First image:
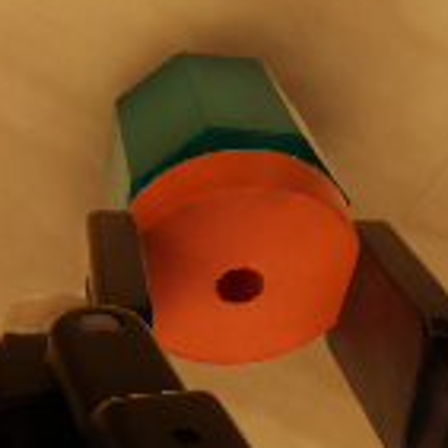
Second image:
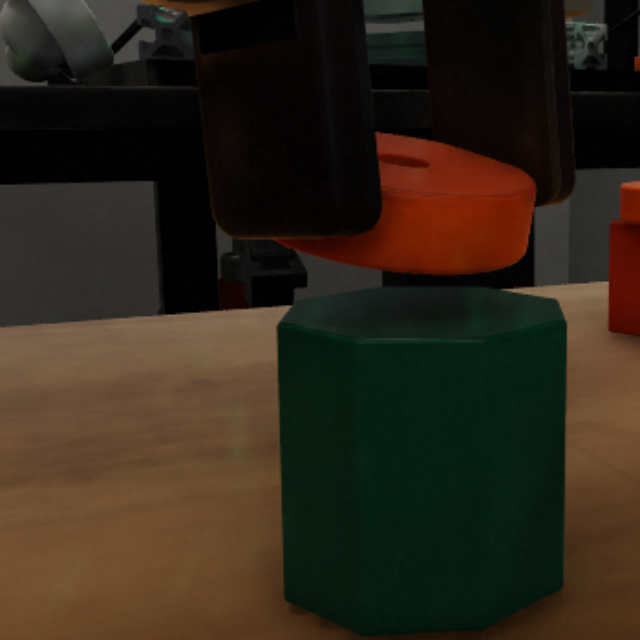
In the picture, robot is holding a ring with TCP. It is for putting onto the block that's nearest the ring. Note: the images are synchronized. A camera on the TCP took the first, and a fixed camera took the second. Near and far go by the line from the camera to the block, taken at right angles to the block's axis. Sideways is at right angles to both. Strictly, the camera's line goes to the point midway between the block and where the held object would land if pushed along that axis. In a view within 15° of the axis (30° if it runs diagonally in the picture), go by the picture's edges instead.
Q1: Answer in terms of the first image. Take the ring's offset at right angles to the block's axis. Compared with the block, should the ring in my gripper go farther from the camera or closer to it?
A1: It should go farther from the camera.
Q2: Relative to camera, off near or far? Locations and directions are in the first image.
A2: Near
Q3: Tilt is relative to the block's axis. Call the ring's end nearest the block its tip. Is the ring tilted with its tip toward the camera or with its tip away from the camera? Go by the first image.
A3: It's tilted 10.5° with its tip toward the camera.
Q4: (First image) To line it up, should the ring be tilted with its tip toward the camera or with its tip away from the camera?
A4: Tilt it 10.5° with its tip away from the camera.
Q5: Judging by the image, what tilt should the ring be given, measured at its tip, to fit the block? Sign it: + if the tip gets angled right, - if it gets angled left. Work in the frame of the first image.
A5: -5.0°
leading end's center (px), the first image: (231, 241)
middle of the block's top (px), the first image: (231, 233)
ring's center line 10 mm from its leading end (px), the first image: (239, 284)
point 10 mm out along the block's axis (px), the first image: (242, 263)
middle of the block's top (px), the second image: (425, 309)
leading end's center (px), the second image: (390, 232)
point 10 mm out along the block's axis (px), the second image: (425, 236)
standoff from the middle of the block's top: 10 mm
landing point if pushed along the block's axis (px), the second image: (391, 308)
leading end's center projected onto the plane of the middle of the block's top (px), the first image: (220, 211)
